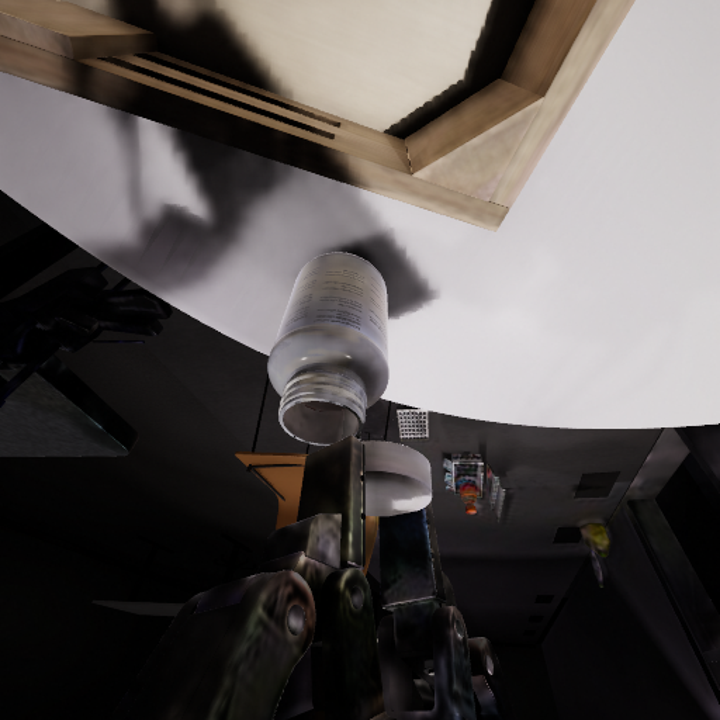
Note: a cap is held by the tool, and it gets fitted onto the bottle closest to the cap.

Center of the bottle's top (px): (321, 424)
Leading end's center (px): (376, 468)
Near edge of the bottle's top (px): (320, 398)
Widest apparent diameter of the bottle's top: 85 px
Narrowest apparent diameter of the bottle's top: 47 px
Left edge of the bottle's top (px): (278, 420)
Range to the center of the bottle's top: 13.8 cm
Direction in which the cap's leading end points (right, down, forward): [0.06, -0.71, 0.70]
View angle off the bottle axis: 57°

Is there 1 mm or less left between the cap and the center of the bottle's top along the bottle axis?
No
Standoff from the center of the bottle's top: 16.2 mm
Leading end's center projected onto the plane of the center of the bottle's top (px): (377, 431)

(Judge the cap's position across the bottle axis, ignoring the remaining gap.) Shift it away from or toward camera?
Toward

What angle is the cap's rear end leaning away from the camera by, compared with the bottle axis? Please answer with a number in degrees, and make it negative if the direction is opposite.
0
